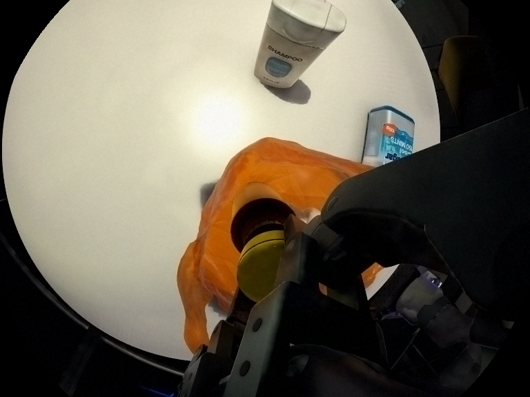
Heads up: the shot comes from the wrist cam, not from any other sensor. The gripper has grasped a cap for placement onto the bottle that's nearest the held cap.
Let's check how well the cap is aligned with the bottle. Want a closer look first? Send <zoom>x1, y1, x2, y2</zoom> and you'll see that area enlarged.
<zoom>230, 190, 340, 300</zoom>
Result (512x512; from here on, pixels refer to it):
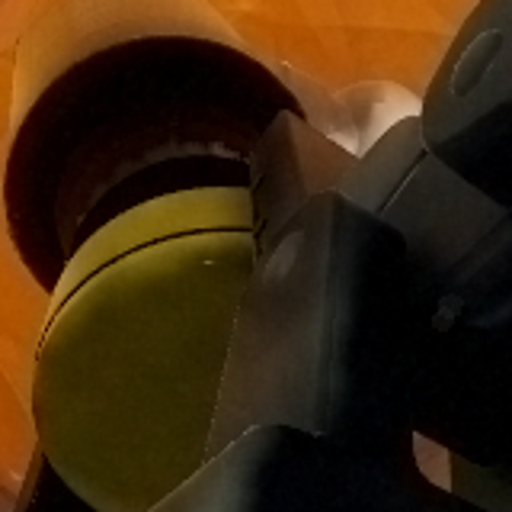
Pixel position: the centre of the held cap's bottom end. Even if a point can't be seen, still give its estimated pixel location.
(217,341)
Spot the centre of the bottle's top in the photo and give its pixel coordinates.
(194,272)
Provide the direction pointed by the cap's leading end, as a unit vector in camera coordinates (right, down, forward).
[0.00, -0.25, 0.97]
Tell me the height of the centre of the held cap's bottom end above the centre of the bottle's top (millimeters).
13.6
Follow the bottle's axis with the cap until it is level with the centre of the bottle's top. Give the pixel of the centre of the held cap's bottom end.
(196,285)
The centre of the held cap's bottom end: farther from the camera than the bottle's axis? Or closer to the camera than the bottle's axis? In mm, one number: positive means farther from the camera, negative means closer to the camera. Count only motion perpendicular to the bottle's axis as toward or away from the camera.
2.0
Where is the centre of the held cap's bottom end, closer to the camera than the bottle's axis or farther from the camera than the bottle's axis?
Farther
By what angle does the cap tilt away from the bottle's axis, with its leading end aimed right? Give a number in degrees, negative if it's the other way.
7.9
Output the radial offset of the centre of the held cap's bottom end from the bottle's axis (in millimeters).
2.1
